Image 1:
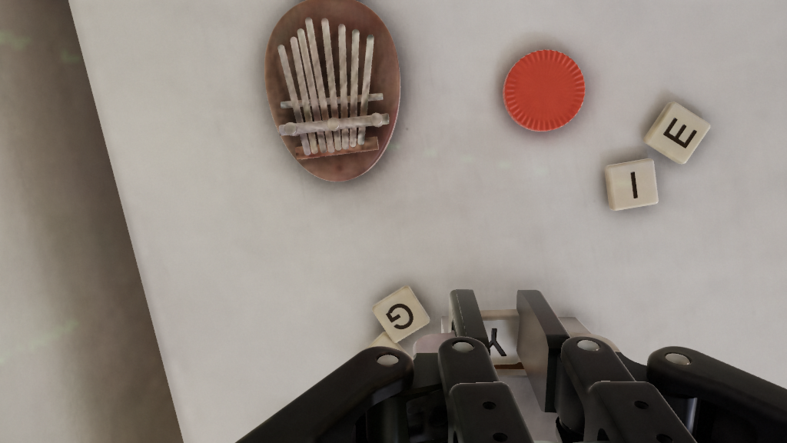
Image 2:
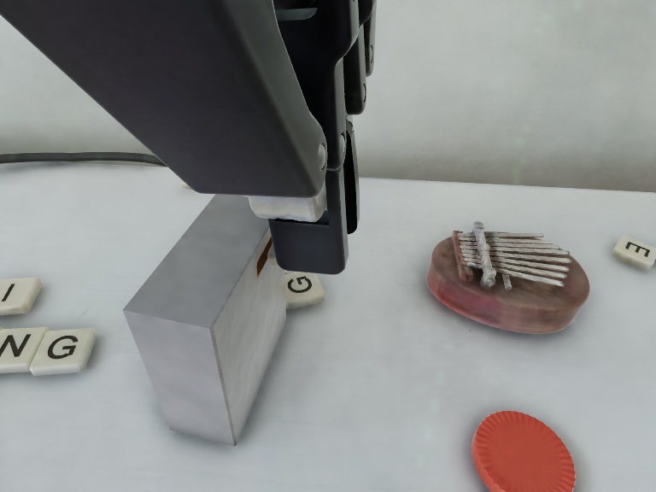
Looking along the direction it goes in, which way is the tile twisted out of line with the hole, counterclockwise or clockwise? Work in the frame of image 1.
It's twisted 5.1° counterclockwise out of line.
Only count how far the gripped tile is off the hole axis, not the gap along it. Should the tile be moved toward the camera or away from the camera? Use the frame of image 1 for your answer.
away from the camera
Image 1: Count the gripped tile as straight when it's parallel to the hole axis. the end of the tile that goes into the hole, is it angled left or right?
left
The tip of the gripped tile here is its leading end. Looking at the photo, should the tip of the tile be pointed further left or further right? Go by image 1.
It should be pointed further right.
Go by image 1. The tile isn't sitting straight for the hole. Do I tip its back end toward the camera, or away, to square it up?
Away
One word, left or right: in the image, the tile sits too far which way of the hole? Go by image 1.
left
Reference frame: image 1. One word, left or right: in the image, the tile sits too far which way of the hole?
left
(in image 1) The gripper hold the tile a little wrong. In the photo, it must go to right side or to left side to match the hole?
Right side
